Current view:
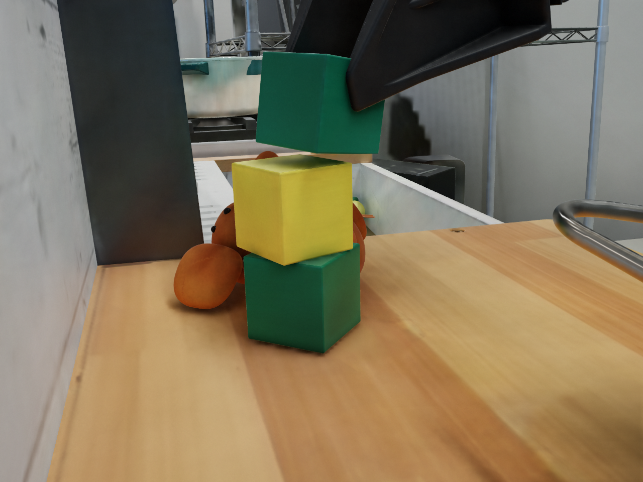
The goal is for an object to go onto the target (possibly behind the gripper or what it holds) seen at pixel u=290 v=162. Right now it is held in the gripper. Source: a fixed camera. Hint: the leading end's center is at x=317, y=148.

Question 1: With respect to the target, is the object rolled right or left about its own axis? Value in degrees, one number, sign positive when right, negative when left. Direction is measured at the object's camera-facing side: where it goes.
9
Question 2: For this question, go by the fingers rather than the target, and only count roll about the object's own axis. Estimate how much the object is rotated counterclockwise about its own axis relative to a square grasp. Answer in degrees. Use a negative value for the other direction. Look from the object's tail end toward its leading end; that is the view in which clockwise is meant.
3
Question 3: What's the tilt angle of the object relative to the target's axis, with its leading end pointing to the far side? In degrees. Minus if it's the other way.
-3
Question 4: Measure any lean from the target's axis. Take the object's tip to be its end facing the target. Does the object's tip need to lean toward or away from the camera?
It needs to lean away from the camera.
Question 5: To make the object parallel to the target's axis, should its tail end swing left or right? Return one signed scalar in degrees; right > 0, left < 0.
-8
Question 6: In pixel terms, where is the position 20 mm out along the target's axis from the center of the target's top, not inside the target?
x=288, y=100
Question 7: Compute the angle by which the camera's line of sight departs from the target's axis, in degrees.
81
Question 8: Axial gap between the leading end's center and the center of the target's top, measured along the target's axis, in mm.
3.9 mm
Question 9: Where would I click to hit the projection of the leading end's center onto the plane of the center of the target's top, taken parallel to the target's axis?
x=317, y=160
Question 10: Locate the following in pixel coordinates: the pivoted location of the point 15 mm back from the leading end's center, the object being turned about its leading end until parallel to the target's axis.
x=315, y=102
